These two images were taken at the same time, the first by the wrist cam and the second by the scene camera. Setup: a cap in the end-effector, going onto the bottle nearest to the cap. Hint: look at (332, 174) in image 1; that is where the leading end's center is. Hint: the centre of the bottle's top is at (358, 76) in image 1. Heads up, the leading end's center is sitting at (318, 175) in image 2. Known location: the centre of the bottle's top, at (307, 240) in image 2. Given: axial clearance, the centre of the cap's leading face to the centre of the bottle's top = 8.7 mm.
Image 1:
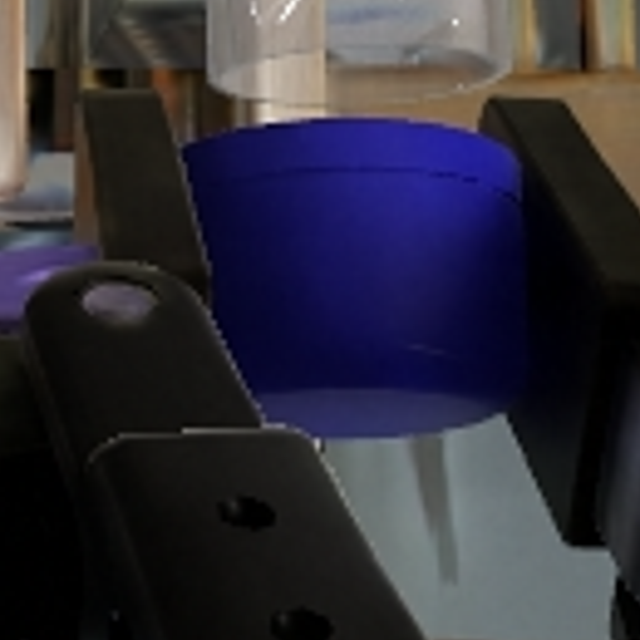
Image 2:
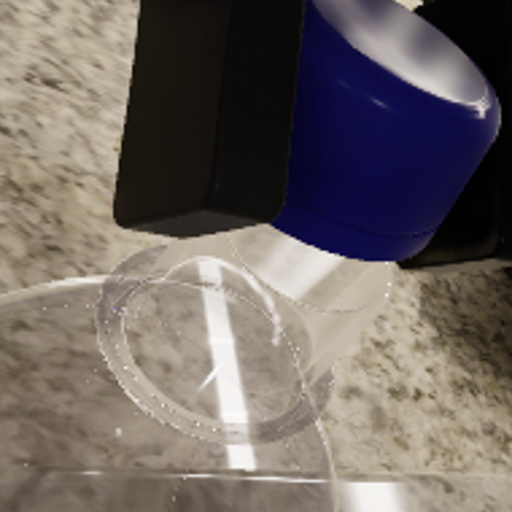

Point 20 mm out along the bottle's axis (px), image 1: (372, 313)
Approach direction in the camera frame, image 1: [-0.01, -0.97, 0.23]
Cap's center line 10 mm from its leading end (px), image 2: (358, 110)
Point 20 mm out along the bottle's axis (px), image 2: (399, 131)
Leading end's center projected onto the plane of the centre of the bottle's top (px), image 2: (280, 222)
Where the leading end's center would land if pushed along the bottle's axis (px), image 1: (326, 71)
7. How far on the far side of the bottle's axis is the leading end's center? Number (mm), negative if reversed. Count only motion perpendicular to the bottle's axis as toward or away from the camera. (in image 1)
-3
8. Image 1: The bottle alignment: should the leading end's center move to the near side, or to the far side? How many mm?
3 mm to the far side
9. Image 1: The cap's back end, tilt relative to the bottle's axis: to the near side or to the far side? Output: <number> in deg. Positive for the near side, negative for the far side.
8
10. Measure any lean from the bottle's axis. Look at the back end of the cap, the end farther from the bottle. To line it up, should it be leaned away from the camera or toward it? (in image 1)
Away
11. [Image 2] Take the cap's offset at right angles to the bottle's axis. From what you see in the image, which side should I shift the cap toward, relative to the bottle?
The right
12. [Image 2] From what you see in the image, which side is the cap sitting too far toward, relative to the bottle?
The left
